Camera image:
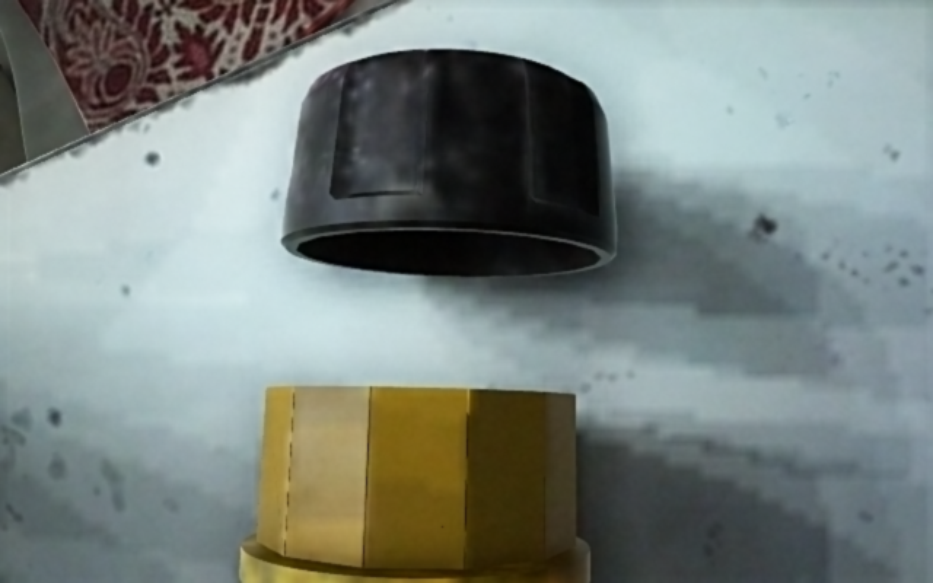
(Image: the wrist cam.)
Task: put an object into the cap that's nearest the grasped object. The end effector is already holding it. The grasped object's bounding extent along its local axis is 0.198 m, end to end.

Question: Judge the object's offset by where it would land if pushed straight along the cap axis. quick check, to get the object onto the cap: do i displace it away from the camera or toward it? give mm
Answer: away from the camera, 2.6 mm

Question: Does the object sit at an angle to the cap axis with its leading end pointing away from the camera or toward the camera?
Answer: Away

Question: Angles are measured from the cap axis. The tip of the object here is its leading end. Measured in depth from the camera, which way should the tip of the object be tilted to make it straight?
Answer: Toward the camera

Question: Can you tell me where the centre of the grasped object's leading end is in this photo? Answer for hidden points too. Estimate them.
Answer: [423, 391]

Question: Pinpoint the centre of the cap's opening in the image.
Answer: [449, 257]

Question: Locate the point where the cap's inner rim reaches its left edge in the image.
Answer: [298, 252]

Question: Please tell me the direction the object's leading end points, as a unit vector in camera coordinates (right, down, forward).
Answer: [0.02, -0.99, 0.16]

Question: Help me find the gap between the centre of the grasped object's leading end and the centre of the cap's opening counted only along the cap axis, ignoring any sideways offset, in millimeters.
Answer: 21.1 mm

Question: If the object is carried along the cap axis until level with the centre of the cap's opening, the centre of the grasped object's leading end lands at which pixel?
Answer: [427, 254]
